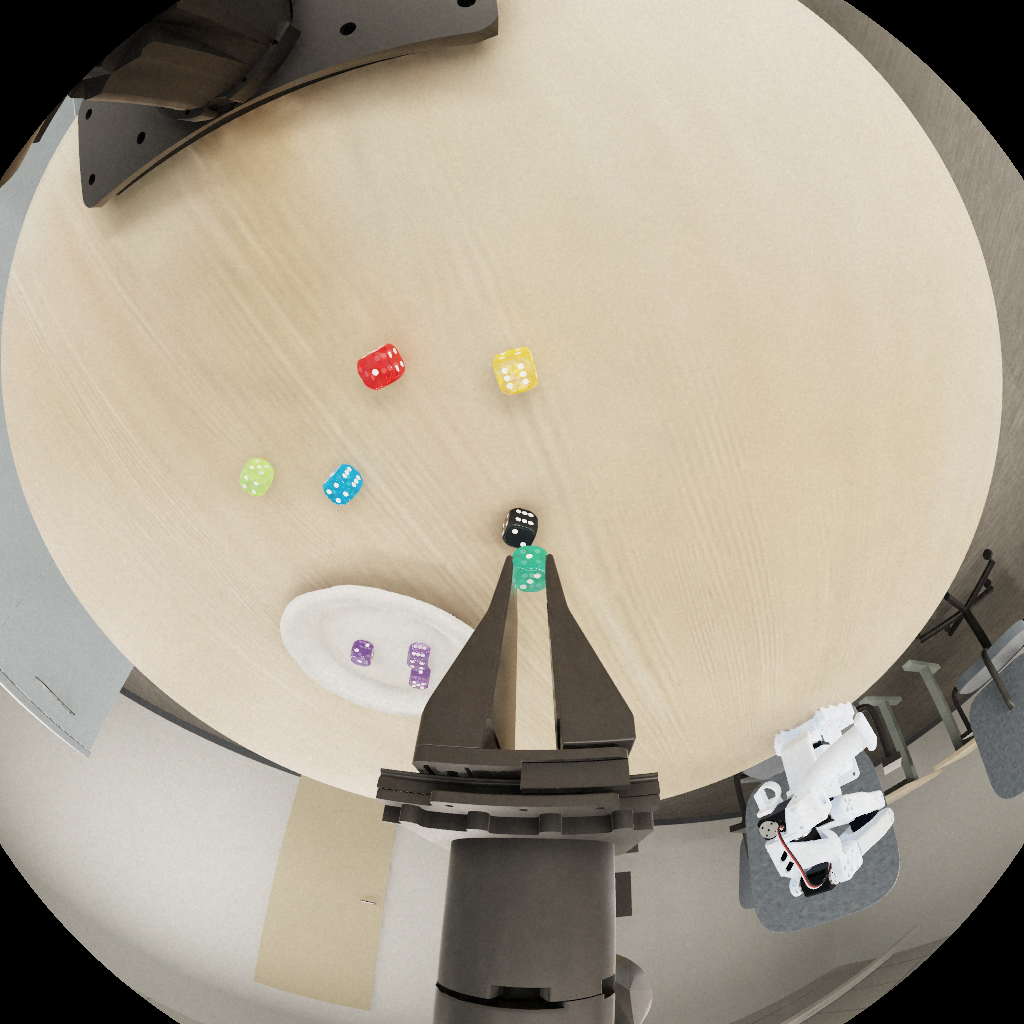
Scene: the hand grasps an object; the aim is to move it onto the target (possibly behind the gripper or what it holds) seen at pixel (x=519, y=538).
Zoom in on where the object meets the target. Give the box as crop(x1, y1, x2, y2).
crop(480, 470, 600, 590)
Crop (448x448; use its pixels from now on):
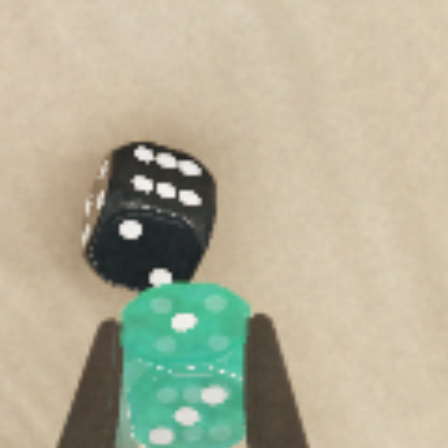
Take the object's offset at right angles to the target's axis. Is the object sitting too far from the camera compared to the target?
No
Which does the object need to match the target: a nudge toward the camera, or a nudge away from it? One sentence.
It needs a nudge away from the camera.
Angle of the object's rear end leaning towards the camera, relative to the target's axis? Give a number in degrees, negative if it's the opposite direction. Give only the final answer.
-1
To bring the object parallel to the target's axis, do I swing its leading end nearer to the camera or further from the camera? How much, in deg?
further, 1°
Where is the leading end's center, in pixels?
(190, 324)
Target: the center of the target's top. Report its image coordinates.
(146, 254)
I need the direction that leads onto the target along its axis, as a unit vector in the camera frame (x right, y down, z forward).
[0.04, -0.59, 0.80]
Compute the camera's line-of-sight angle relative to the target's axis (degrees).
40°
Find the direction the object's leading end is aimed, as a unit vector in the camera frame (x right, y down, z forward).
[0.06, -0.60, 0.79]
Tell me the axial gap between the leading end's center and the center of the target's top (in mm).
17 mm
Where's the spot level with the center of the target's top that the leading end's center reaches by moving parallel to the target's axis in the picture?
(191, 226)
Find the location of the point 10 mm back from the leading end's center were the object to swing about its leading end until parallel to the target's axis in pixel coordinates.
(189, 388)
